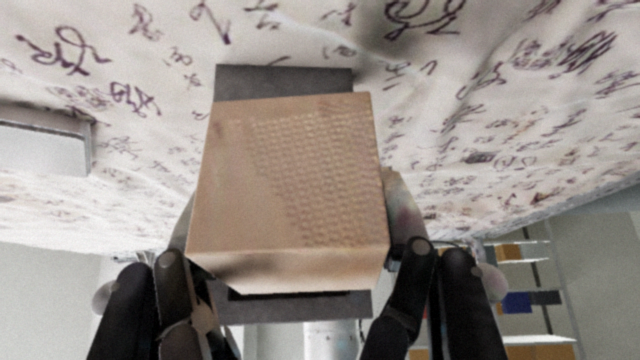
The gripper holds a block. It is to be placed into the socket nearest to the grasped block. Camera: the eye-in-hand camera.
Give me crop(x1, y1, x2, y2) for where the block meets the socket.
crop(110, 70, 400, 360)
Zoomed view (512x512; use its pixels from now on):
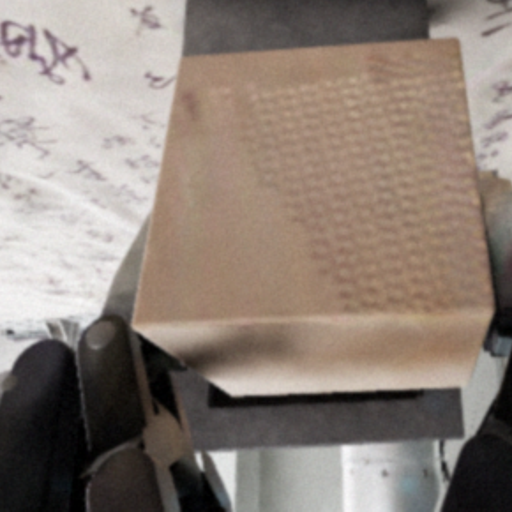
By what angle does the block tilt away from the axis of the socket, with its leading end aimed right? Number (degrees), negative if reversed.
10
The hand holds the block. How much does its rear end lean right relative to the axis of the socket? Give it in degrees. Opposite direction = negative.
-10
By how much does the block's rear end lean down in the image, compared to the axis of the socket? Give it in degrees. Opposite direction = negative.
-10
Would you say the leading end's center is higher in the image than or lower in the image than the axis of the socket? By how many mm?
Higher, 2 mm
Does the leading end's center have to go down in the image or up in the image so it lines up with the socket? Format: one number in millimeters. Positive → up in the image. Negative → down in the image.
-2
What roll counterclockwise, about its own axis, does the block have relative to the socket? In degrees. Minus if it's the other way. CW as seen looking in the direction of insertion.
-1
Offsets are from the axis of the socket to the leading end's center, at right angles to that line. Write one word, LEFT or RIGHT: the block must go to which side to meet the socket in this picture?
LEFT
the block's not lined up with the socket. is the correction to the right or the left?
to the left
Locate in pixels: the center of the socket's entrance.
[316, 296]
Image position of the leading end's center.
[348, 279]
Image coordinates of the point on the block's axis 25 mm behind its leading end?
[336, 241]
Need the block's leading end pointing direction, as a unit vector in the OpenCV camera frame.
[0.07, 0.49, 0.87]
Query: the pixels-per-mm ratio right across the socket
3.3
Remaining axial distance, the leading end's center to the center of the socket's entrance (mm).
Unclear from nearly end-on: roughly 13 to 32 mm. A look from the side would help.
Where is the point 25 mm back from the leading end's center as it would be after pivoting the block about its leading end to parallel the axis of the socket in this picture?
[355, 259]
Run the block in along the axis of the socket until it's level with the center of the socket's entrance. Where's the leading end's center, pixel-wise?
[344, 291]
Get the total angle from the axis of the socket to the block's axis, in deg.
14°
